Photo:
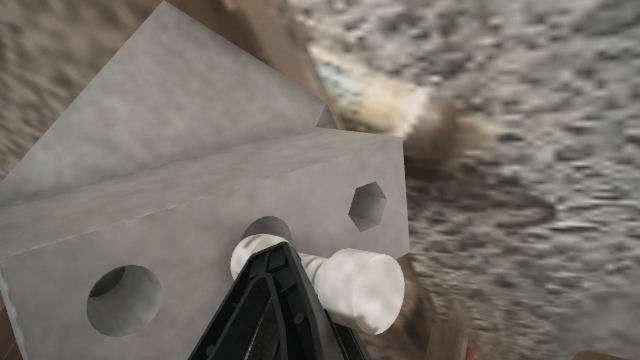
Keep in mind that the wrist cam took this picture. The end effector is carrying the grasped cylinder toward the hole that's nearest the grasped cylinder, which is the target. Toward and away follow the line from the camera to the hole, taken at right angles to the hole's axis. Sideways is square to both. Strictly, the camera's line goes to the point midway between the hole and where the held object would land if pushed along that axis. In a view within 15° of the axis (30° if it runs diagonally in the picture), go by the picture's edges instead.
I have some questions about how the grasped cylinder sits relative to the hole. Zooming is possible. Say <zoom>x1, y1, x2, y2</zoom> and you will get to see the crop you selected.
<zoom>150, 90, 420, 360</zoom>
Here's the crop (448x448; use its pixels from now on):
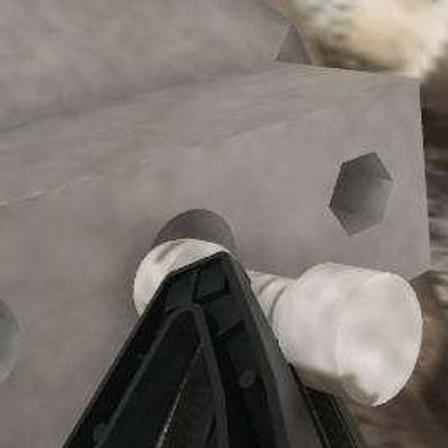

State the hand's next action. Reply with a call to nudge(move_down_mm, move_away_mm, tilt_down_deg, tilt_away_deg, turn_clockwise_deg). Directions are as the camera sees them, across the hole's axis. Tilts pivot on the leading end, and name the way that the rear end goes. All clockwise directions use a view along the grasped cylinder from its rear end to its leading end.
nudge(-6.2, 3.9, 8, -1, 0)

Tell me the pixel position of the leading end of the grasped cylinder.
(170, 285)

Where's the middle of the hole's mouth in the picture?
(192, 259)

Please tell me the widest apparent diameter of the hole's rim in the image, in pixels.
105 px

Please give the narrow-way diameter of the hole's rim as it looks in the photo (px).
84 px

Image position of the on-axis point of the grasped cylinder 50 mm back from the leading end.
(370, 336)

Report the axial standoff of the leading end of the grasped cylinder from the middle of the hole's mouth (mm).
2.8 mm

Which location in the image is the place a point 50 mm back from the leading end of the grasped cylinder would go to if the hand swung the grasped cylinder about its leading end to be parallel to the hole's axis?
(349, 382)

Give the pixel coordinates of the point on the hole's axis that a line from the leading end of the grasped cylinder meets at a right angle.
(200, 263)

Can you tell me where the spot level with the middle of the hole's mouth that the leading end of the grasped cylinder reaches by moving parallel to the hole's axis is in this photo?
(162, 281)
